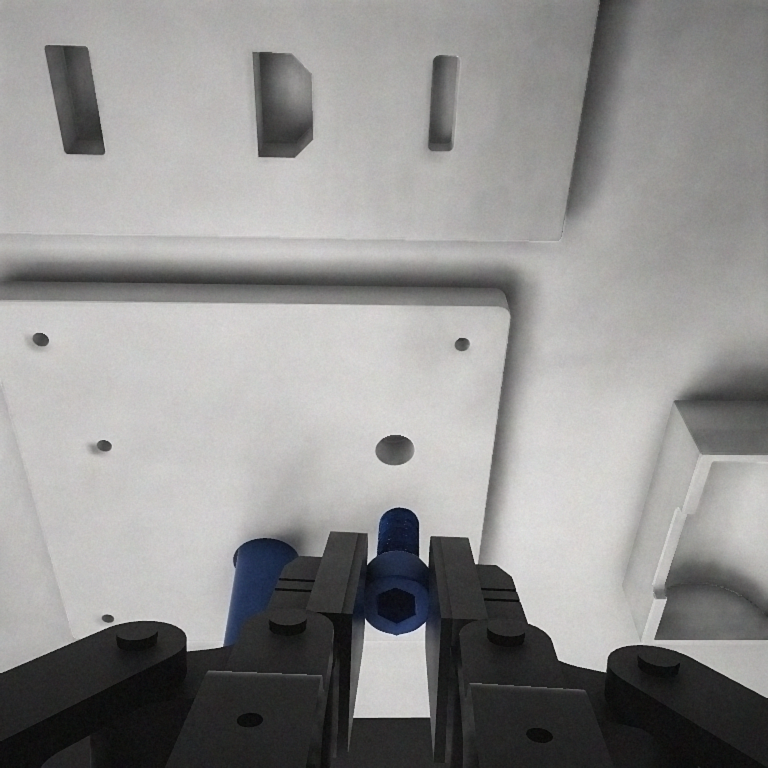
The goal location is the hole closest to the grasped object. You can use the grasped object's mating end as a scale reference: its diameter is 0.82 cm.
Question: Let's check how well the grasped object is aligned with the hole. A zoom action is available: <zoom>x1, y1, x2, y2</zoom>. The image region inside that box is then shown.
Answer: <zoom>270, 350, 620, 700</zoom>
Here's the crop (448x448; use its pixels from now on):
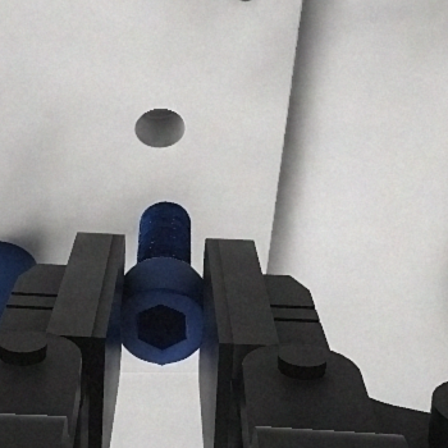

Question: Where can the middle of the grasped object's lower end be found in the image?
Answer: (165, 222)

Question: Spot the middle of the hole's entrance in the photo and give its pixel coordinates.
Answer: (160, 128)

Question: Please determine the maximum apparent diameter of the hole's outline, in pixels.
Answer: 49

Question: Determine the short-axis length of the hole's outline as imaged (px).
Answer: 38

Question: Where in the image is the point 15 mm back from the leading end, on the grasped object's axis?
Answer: (163, 273)

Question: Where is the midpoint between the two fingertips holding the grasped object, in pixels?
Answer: (161, 321)

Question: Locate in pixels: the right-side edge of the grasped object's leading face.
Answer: (190, 221)

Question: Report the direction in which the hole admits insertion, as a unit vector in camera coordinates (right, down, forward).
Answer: [-0.02, -0.58, 0.82]

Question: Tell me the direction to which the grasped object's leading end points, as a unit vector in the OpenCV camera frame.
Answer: [0.04, -0.36, 0.93]

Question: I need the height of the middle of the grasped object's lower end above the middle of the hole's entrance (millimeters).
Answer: 26.7

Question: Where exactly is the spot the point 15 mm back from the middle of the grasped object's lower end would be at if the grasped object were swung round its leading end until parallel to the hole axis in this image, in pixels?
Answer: (169, 292)

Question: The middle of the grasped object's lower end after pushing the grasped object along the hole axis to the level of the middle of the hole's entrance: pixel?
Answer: (159, 118)

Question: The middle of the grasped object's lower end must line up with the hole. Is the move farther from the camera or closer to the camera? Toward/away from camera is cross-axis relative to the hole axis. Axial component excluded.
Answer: farther

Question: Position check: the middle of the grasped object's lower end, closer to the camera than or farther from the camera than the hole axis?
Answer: closer

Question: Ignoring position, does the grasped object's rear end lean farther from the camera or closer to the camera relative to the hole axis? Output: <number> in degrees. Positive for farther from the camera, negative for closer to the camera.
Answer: -14

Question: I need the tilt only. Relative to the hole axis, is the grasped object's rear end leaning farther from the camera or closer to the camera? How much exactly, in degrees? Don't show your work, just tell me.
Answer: 14° closer

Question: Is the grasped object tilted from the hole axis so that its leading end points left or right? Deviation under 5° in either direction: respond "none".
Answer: none

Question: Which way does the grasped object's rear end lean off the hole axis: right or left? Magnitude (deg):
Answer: 3° left

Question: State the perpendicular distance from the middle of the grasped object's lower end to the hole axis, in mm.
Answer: 2.5
